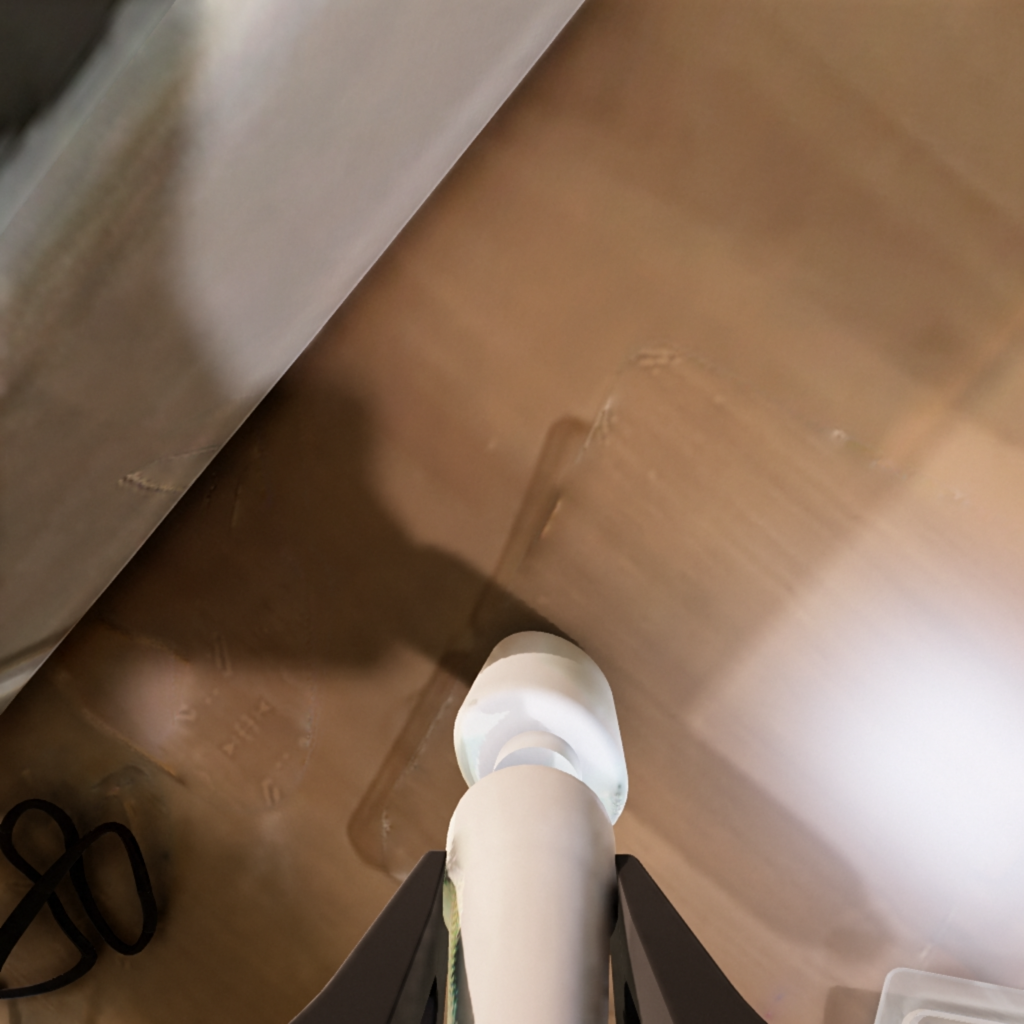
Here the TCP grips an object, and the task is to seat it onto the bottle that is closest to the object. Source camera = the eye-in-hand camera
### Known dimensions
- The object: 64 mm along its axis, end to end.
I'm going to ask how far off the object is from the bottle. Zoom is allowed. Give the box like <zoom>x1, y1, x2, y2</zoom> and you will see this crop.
<zoom>300, 554, 770, 1024</zoom>
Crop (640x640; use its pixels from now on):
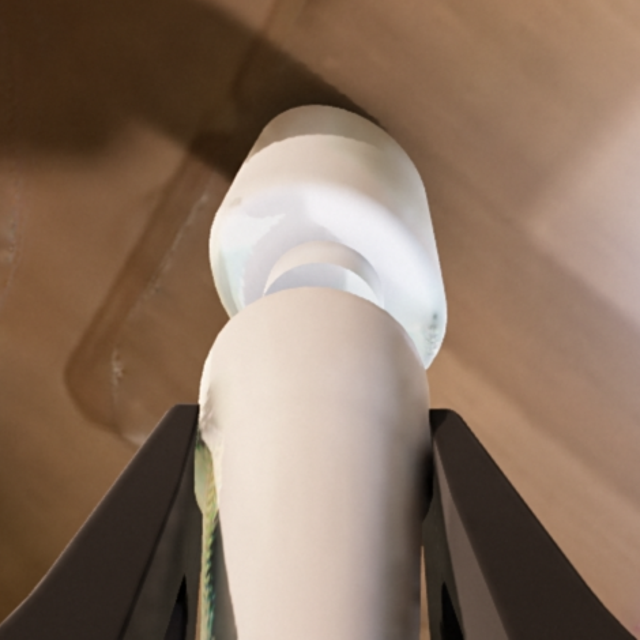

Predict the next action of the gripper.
Swing the object's rear end 4.1° left and 9.5° closer to the camera, pivoting on its leading end. Move the object 0.7 mm farther from the camera. Then guide it straight on.
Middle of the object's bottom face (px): (315, 382)
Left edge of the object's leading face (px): (204, 367)
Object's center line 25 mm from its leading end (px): (308, 577)
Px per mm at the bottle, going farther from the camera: 7.8
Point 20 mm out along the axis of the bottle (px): (308, 405)
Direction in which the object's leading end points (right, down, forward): [0.05, -0.21, 0.98]
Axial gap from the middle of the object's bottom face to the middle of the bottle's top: 16.4 mm
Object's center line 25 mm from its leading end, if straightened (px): (294, 529)
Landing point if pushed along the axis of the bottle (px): (324, 319)
